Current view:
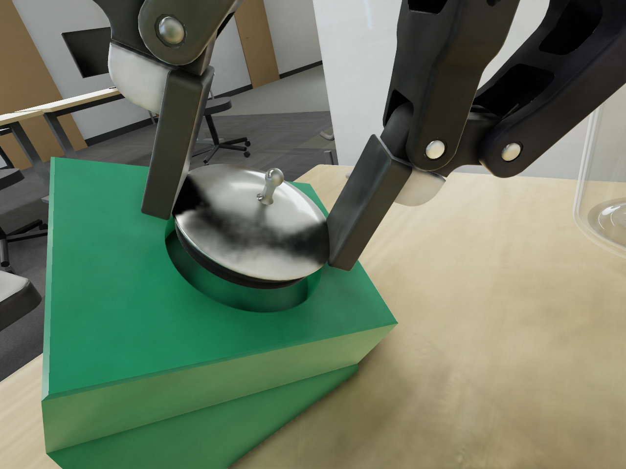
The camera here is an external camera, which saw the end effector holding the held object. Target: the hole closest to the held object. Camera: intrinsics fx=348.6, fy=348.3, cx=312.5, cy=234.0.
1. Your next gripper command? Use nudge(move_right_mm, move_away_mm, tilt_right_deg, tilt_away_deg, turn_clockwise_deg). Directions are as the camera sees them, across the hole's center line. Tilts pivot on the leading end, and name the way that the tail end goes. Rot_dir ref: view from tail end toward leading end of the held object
nudge(1.4, 3.4, 1, 0, 0)
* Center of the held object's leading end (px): (250, 232)
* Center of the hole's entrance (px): (249, 244)
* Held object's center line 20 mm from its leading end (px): (272, 182)
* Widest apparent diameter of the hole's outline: 163 px
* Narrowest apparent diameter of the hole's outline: 110 px
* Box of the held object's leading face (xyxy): [174, 186, 316, 290]
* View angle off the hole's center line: 48.1°
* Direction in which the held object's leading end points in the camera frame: [-0.41, 0.70, 0.58]
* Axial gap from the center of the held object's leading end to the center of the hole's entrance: 8.2 mm
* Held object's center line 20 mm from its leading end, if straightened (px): (272, 182)
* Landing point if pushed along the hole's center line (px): (243, 249)
